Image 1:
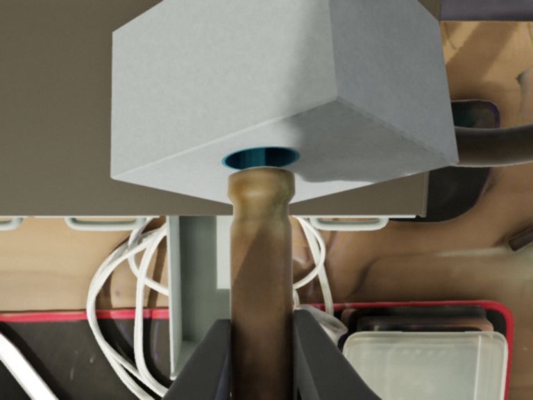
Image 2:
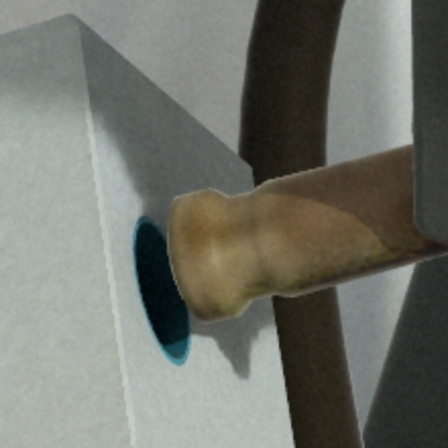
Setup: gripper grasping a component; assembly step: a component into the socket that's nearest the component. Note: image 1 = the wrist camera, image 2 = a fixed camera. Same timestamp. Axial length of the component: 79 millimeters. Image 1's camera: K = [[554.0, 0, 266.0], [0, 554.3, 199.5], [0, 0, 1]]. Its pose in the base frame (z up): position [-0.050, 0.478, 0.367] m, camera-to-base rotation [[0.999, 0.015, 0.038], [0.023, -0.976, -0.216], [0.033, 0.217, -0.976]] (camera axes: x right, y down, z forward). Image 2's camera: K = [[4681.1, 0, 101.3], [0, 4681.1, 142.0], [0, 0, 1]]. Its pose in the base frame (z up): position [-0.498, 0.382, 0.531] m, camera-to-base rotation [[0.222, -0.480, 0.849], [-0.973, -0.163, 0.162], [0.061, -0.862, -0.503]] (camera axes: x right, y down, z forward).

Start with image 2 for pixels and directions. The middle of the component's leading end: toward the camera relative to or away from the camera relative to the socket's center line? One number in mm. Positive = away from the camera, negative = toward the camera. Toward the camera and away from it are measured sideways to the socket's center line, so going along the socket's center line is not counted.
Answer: -1.4
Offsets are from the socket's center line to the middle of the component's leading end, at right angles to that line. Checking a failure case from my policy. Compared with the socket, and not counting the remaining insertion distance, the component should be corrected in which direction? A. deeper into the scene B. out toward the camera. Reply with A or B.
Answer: A
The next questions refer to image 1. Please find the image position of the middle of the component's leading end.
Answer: (260, 172)
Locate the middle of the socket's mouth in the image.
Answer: (260, 159)
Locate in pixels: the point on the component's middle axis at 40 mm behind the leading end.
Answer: (269, 365)
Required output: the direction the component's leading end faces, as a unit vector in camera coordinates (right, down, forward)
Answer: [-0.04, -0.97, 0.22]
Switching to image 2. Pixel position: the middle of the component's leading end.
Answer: (183, 262)
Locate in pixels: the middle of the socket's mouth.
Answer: (162, 290)
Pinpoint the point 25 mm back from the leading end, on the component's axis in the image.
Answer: (386, 209)
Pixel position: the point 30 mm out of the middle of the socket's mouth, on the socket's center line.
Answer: (404, 222)
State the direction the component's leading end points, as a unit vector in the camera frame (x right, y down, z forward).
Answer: [-0.91, 0.25, 0.32]
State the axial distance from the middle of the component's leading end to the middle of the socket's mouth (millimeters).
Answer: 3.9 mm
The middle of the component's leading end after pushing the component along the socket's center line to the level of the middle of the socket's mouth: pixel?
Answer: (152, 270)
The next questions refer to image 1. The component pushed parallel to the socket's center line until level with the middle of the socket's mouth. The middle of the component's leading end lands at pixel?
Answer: (259, 155)
